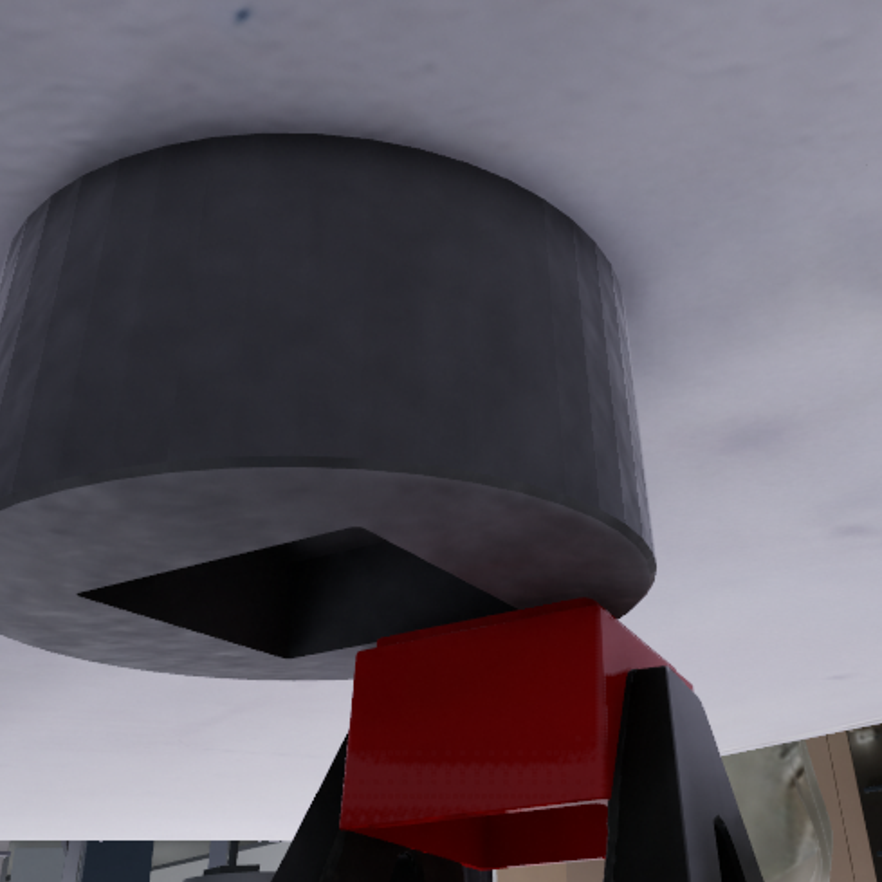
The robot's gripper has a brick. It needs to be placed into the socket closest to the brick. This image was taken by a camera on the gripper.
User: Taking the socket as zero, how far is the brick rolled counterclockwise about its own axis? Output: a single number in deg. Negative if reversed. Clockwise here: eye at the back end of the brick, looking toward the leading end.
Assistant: +1
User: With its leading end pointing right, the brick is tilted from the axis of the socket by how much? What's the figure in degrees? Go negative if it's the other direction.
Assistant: +3
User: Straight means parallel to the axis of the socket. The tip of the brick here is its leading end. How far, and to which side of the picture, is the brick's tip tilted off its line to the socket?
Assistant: 3° to the right
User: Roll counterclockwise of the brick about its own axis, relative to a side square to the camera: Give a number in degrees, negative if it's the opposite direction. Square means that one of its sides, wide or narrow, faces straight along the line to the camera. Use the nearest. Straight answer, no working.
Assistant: +27
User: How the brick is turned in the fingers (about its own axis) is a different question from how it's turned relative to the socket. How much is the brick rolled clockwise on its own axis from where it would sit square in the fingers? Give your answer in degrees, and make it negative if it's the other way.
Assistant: -1
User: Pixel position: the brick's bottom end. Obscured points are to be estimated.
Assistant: (532, 652)
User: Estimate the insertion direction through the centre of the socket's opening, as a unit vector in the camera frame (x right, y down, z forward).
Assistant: [-0.06, -0.86, 0.50]
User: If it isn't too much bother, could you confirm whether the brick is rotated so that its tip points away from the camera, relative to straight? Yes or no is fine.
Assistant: Yes
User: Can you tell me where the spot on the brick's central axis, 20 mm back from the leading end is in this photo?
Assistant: (533, 828)
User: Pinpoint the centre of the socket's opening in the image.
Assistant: (316, 604)
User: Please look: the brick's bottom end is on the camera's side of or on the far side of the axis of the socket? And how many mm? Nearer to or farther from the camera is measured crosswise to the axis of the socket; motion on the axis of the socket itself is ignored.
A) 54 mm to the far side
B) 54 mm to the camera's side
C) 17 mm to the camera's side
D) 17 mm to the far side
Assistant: D
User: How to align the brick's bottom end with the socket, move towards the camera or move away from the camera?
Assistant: towards
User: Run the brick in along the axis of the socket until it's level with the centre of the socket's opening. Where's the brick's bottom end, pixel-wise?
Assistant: (531, 638)
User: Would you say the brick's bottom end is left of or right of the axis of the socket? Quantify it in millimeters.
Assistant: right, 25 mm
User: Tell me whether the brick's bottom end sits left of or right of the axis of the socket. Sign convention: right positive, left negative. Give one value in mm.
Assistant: +25
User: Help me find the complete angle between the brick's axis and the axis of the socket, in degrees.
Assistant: 6°
